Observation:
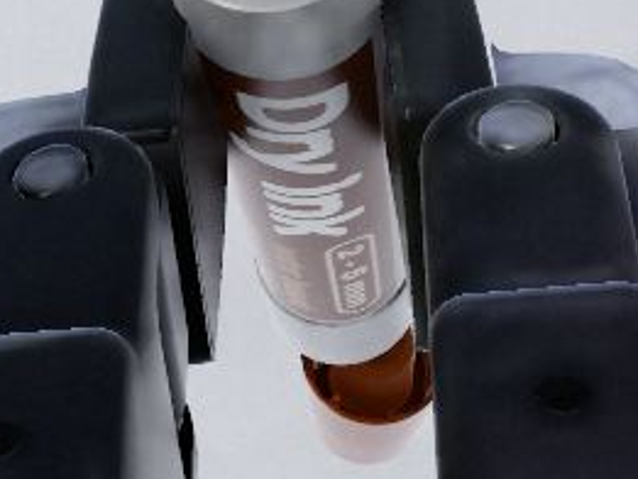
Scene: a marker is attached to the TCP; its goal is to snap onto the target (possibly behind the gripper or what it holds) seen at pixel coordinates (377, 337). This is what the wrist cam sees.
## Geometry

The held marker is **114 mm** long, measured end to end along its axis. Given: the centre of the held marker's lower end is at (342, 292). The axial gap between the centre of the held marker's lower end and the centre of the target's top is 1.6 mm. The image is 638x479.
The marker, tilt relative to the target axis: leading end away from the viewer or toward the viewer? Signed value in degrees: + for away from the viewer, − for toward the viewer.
+5

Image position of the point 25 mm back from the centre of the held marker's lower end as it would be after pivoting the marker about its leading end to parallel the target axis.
(350, 207)

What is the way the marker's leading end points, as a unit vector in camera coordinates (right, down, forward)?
[0.11, 0.38, 0.92]

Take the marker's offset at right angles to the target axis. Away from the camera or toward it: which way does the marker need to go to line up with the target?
toward

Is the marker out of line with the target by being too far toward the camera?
No

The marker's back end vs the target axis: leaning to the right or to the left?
left

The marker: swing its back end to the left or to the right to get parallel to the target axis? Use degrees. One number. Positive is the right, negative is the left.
+5

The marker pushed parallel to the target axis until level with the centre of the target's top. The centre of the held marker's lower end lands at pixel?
(341, 297)

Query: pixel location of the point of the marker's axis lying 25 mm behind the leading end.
(328, 222)

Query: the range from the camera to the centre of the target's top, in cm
21.3 cm
